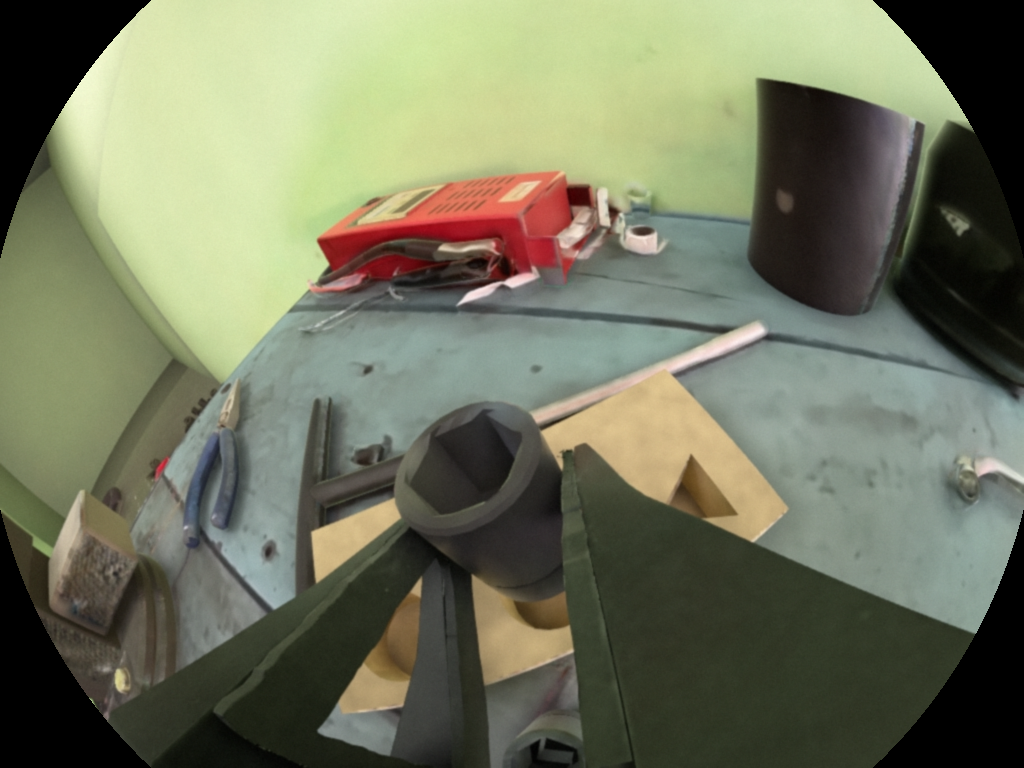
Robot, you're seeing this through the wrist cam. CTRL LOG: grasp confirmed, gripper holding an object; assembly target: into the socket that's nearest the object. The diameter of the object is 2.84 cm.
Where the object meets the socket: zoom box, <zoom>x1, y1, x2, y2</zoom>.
<zoom>410, 390, 670, 650</zoom>
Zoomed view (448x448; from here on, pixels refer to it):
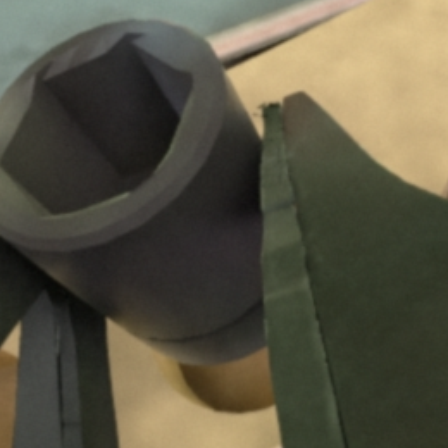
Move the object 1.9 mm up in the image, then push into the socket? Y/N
No. That move goes the wrong way. Swing the object's back end 10 degrees right and 8 degrees down in the image, pivoting on its leading end. Shift the object 1.9 mm down in the image. Then push it straight in.
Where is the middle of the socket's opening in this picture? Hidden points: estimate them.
x=238, y=324
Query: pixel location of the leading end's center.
x=217, y=273
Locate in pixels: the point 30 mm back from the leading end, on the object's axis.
x=122, y=162
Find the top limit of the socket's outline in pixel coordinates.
x=234, y=240
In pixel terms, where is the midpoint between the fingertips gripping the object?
x=171, y=181
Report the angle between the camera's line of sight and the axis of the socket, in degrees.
14 degrees
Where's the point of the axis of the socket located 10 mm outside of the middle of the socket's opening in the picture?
x=229, y=313
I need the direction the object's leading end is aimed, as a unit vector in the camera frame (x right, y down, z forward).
[0.39, 0.72, 0.58]
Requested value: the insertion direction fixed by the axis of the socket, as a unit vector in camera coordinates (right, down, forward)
[0.23, 0.65, 0.72]
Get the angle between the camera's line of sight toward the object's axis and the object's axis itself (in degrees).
31 degrees
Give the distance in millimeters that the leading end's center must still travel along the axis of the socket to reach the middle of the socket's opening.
Can't tell exactly when looking along the axis: roughly 19 to 32 mm. A look from the side would settle it.
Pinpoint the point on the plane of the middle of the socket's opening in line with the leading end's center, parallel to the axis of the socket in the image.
x=245, y=314
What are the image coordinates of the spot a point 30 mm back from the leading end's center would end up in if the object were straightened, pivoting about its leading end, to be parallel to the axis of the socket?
x=166, y=192
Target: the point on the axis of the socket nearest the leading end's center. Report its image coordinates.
x=208, y=286
